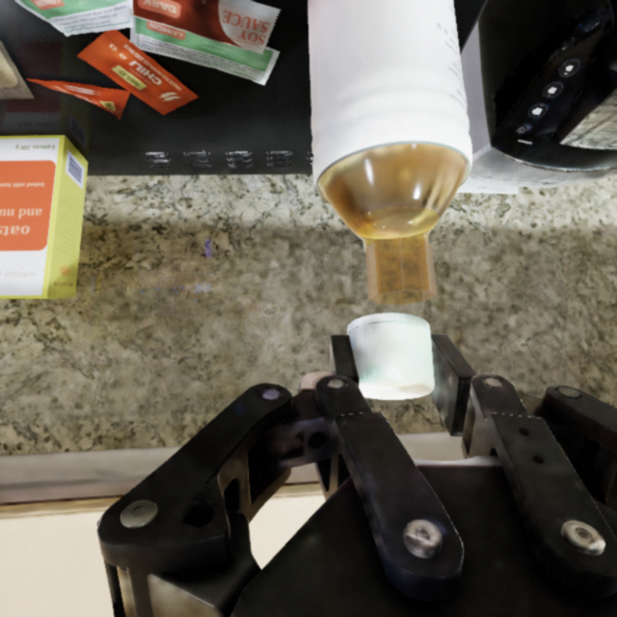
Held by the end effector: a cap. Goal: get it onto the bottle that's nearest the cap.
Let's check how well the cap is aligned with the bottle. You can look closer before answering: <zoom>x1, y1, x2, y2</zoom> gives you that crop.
<zoom>320, 260, 500, 440</zoom>
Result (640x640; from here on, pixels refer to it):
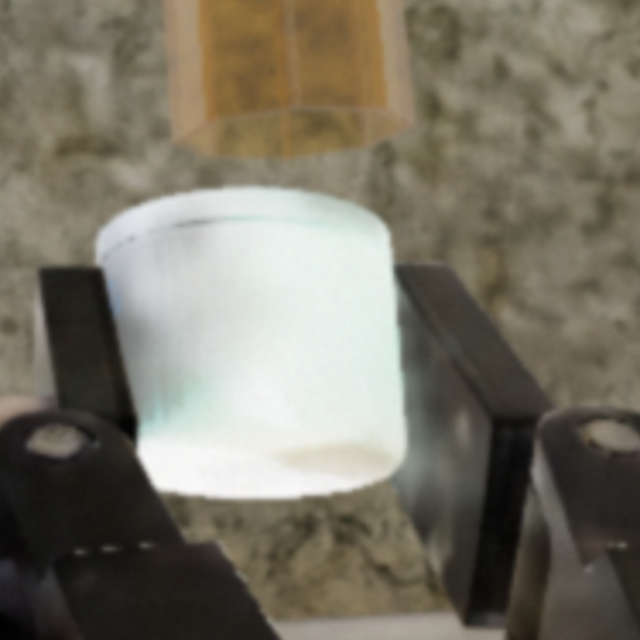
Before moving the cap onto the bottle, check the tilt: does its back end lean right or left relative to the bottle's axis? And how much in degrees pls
Left, 3 degrees
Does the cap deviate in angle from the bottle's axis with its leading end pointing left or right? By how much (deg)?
Right, 3 degrees
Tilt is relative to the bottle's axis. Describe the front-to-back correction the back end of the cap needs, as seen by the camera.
Leaning away from the camera
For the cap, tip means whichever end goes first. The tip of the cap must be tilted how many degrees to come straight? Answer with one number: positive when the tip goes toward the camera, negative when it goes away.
+14°
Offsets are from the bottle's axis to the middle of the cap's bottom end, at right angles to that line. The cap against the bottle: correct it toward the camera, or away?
away
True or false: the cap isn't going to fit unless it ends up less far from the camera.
False
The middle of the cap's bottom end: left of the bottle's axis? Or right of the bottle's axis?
Left
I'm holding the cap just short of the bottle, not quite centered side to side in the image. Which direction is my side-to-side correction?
Rightward.
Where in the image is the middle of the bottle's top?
(291, 135)
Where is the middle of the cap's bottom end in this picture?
(240, 244)
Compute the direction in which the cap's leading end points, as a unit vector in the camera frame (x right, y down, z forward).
[0.05, -0.91, 0.42]
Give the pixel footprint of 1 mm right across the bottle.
9.1
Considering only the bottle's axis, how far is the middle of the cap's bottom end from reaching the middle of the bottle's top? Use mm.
12.4 mm
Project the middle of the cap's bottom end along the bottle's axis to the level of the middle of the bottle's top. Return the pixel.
(231, 133)
